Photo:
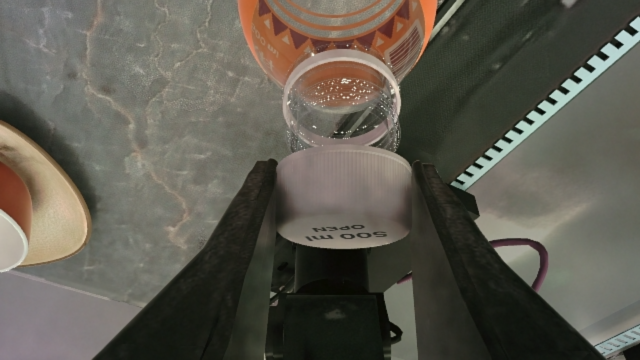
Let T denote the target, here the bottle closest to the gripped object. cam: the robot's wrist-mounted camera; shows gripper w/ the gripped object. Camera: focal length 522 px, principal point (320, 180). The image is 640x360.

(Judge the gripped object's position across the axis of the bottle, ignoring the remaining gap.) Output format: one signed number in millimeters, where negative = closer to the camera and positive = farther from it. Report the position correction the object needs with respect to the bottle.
-1.6
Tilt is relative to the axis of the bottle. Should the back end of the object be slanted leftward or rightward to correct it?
It should be slanted rightward.
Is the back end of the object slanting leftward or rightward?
It slants leftward.
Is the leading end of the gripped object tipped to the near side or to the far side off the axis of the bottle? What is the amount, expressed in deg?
22° to the near side
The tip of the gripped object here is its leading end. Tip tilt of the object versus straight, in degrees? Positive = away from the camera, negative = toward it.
-22°
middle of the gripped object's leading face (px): (343, 173)
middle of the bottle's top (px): (341, 143)
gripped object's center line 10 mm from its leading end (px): (343, 215)
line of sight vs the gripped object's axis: 68°
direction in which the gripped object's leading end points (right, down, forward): [0.01, -0.93, 0.37]
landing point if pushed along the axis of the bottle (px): (342, 148)
